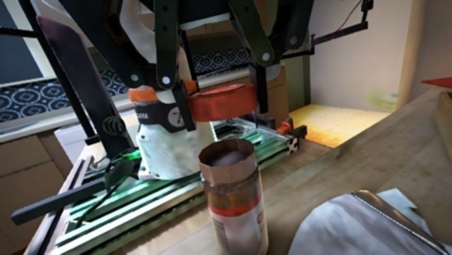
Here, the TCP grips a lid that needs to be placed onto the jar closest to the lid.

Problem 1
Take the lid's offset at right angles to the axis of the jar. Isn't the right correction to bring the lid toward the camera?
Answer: Yes
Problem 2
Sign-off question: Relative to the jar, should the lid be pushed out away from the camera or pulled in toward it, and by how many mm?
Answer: In toward the camera, 10.3 mm
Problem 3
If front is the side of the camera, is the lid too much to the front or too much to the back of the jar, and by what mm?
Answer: Too much to the back, 10.3 mm.
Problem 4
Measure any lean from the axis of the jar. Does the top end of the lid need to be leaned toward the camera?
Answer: Yes
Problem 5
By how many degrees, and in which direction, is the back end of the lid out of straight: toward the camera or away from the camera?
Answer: 2°, away from the camera
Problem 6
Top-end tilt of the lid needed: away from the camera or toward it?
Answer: The top end needs tilting 2° toward the camera.
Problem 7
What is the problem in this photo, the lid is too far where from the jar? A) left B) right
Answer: B
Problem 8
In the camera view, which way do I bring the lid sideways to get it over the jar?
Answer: To the left
